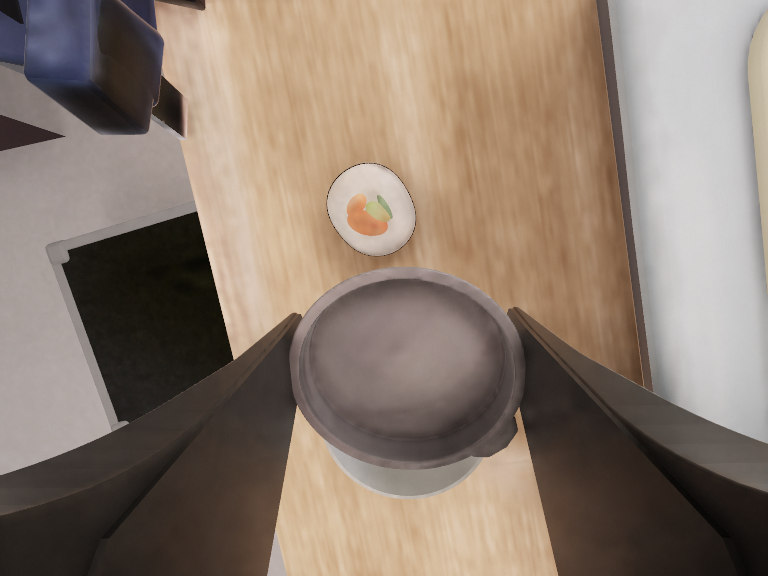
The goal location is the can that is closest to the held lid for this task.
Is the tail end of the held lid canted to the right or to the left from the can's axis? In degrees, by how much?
0°
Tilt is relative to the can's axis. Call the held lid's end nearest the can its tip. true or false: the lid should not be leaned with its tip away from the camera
false
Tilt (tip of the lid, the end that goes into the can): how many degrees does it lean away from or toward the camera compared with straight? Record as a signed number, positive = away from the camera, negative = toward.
-15°
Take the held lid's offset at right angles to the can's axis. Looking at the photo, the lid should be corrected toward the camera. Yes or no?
No
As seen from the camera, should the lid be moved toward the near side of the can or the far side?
far
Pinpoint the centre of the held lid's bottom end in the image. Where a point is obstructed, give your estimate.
[406, 359]
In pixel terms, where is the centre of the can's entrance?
[405, 417]
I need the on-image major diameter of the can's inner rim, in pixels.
167
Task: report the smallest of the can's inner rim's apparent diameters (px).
158
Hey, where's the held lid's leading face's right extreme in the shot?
[506, 363]
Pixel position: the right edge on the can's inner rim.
[490, 421]
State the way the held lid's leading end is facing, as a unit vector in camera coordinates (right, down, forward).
[0.07, -0.39, 0.92]
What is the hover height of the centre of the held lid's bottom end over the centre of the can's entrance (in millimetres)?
23.9
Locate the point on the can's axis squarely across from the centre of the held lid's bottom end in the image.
[404, 450]
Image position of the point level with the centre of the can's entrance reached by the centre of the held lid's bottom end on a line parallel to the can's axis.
[406, 340]
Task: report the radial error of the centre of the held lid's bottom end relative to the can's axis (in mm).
28.9
